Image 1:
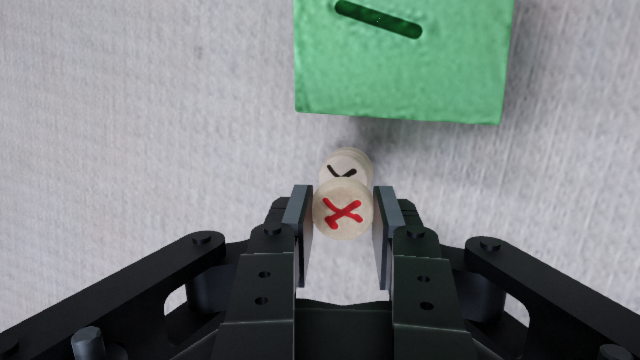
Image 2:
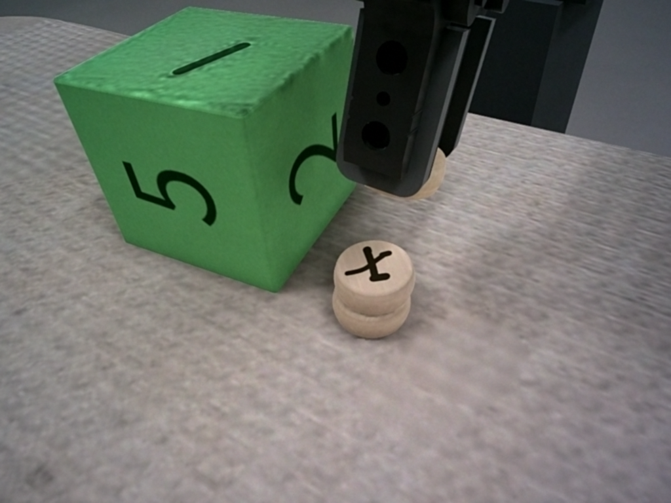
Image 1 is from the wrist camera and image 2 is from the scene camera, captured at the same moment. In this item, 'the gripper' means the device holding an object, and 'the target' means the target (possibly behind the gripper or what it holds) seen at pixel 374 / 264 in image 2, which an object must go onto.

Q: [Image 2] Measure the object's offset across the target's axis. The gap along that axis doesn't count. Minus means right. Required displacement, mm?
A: 5.3 mm
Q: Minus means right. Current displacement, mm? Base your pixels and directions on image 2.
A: -5.3 mm
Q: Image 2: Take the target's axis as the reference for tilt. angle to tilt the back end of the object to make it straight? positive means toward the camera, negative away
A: +11°
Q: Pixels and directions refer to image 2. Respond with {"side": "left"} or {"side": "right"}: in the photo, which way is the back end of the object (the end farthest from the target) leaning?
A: {"side": "right"}
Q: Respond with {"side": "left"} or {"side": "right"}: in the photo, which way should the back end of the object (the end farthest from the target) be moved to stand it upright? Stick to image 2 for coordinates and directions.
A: {"side": "left"}
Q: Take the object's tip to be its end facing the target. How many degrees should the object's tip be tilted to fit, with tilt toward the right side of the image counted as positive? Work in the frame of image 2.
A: 13°
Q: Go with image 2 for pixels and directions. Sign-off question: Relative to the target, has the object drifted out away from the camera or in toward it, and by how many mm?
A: Out away from the camera, 6.1 mm
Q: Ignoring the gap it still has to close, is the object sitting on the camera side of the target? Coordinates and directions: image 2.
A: No
